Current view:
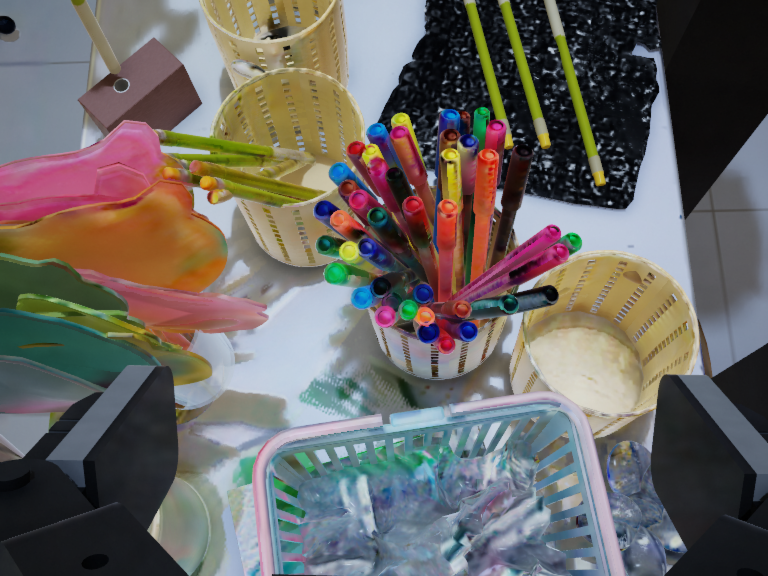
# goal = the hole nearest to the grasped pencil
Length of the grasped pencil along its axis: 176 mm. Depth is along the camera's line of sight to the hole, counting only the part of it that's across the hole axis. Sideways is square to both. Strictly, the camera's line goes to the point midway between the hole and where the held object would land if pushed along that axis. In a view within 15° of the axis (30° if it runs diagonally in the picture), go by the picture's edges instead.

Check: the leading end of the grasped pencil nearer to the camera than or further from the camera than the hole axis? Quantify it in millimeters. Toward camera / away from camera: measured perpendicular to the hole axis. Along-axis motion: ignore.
further, 2.7 mm
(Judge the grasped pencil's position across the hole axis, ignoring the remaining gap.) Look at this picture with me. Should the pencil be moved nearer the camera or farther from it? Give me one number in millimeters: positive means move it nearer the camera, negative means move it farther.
+2.7 mm
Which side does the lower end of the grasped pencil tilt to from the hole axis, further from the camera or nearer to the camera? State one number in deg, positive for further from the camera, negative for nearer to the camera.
-3
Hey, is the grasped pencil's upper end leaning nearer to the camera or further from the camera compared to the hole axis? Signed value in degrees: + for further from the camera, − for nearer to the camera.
3
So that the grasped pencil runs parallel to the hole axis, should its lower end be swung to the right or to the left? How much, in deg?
right, 3°
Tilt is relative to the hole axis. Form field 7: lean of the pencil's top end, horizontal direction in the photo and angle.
Right, 3°
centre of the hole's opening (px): (121, 85)
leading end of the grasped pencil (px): (115, 70)
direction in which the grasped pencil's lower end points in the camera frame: [0.03, 0.38, 0.93]
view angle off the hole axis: 37°
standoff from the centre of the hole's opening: 11.4 mm
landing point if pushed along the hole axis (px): (122, 80)
